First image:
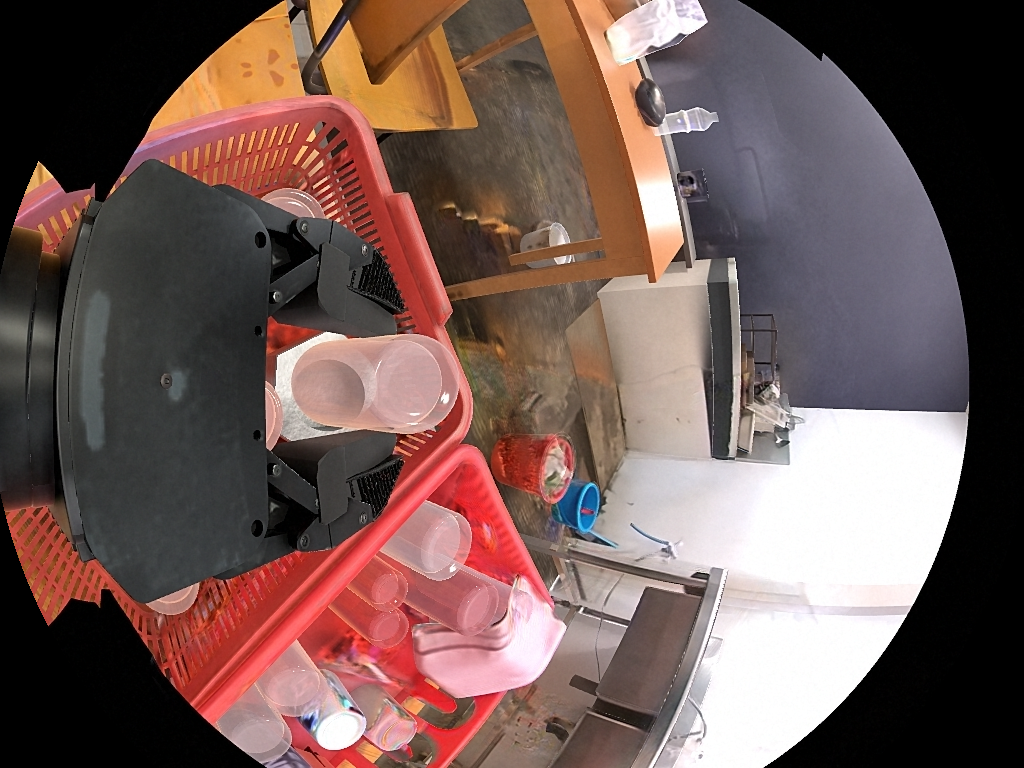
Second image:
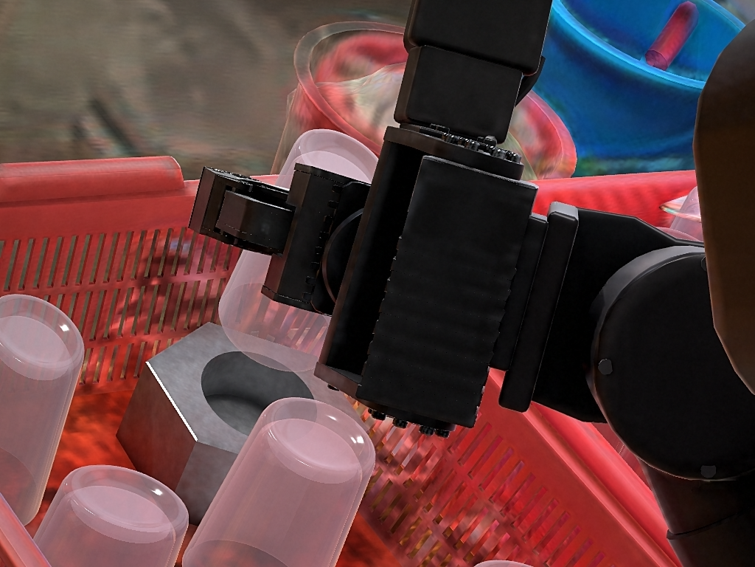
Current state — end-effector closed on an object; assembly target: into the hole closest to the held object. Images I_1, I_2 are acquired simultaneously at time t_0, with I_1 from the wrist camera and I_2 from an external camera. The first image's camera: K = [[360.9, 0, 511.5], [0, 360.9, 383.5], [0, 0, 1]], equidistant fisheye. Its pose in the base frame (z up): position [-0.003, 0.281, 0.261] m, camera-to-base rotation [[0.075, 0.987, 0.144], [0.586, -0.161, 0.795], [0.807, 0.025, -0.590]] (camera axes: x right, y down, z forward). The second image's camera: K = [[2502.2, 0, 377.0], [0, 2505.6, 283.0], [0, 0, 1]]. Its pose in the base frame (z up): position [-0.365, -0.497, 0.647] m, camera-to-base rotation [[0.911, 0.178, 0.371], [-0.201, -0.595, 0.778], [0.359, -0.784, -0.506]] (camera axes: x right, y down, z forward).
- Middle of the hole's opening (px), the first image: [329, 395]
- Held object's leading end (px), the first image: [336, 383]
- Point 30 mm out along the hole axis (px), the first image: [346, 397]
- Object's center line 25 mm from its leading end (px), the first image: [353, 383]
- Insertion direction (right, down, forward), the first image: [-0.81, -0.03, 0.59]
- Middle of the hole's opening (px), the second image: [259, 396]
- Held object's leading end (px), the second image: [275, 326]
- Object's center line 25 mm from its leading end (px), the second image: [293, 284]
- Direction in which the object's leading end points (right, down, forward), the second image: [-0.35, 0.77, 0.54]
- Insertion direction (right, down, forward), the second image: [-0.36, 0.78, 0.51]
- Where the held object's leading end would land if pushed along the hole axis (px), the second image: [237, 414]
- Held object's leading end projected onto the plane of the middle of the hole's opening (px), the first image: [308, 381]
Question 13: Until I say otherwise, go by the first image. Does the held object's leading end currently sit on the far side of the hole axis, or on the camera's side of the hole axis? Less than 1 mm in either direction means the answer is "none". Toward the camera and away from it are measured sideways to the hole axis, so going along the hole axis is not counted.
Camera's side
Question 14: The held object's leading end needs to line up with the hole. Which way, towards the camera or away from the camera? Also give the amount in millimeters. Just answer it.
20.1 mm away
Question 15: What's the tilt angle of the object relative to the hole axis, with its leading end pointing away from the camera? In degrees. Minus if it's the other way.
+2
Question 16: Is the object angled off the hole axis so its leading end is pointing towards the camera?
No
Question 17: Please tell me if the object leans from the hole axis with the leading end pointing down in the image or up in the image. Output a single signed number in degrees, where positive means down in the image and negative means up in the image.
0
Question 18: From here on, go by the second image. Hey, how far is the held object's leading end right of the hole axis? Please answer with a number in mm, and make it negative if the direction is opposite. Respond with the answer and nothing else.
-6.0
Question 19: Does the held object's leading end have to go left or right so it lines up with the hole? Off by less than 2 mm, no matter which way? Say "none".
Right
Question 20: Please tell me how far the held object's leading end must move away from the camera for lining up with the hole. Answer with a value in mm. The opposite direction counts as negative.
+21.4
